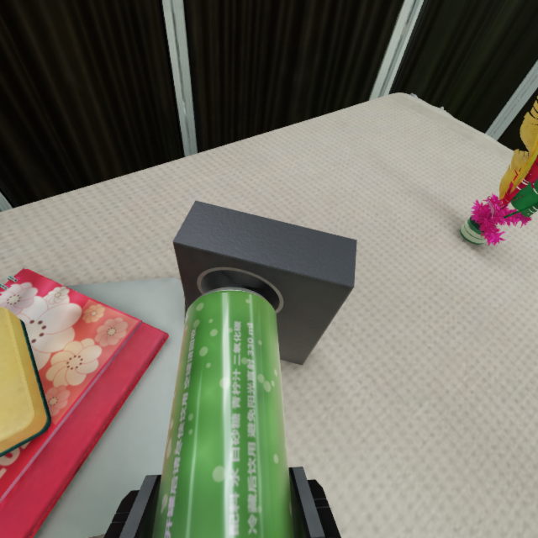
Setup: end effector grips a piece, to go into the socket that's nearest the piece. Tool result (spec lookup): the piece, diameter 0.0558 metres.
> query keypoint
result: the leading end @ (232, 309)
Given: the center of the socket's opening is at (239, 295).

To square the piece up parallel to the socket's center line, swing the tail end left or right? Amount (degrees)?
Left, 14 degrees
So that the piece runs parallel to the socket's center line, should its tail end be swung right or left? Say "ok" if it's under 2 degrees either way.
Left
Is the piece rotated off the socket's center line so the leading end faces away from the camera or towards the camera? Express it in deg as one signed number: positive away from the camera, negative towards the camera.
8
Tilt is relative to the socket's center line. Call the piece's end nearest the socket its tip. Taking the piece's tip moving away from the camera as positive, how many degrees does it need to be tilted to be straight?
-8°
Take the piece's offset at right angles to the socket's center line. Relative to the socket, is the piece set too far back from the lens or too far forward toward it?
Too far forward toward the lens, 18.6 mm.
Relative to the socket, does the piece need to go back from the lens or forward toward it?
Back from the lens, 18.6 mm.
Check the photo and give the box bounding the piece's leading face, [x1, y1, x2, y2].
[192, 285, 270, 329]
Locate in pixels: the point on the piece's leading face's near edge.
(238, 286)
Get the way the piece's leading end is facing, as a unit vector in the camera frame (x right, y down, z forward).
[-0.05, -0.75, 0.66]
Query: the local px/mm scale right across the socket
1.4
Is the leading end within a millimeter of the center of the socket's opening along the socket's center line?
No
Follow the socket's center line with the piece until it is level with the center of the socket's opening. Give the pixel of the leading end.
(241, 281)
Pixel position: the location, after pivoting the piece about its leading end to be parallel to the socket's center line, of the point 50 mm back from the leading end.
(205, 388)
